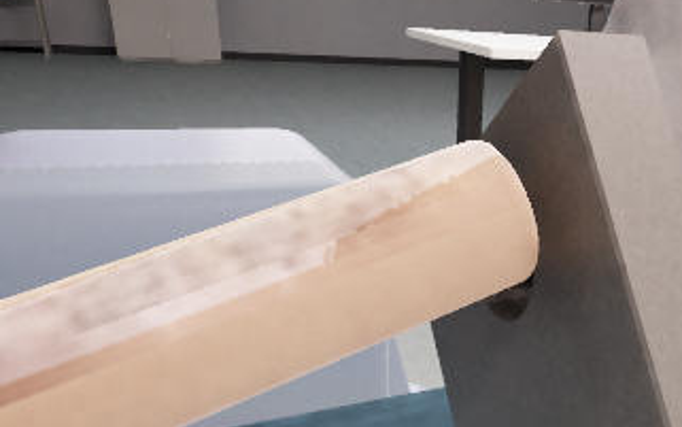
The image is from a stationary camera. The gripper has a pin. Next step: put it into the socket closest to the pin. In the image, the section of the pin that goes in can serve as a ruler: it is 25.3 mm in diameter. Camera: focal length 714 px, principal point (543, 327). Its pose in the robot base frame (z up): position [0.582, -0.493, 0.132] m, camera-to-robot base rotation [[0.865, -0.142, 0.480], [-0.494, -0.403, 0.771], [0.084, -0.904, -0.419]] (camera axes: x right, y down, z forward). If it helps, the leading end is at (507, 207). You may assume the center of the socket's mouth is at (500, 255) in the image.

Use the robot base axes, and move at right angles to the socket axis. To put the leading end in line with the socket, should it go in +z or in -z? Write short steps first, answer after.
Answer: Move down in the image ≈ 8.5 mm, along [0.00, -0.34, -0.94]
Move away from the camera ≈ 17.4 mm, along [0.00, 0.94, -0.34]
z: 8.5 × -0.94 + 17.4 × -0.34 = -13.9 mm
Answer: -z
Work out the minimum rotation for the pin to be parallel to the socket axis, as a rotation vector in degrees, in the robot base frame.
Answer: [0, 17, 0]
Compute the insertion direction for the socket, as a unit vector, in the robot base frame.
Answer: [1.00, 0.00, 0.00]
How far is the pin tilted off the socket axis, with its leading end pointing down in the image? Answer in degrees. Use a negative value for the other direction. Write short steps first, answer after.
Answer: Leading end at (507, 207)
50 mm back along its center line: (215, 320)
If it were straight, that would be at (188, 230)
The difference has a component of 93.1 px down in the image
At about 6.97 px/mm, that's 93.1 / 6.97 = 13.4 mm
Its back end leans asin(13.4 / 50) = 16° that way, so its leading end points up in the image
Answer: -16
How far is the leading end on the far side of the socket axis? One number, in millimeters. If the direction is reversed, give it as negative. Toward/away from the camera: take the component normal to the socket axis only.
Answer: -17.4
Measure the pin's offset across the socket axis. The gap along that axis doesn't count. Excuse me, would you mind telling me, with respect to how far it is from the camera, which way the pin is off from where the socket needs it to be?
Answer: Too near the camera
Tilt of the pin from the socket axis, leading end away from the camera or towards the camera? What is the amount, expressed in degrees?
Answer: Towards, 6°
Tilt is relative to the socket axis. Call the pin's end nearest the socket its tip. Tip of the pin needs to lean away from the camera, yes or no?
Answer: Yes
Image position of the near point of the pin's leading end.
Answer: (535, 205)
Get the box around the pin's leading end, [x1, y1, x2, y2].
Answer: [474, 138, 543, 273]
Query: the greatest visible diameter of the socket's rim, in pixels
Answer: 136 px
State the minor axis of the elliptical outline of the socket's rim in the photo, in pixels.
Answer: 60 px
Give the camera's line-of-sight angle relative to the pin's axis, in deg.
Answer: 69°
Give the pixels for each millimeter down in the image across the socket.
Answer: 5.0
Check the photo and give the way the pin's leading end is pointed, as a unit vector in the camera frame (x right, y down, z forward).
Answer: [0.86, -0.39, 0.34]
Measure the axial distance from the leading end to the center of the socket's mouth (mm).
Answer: 6.4 mm
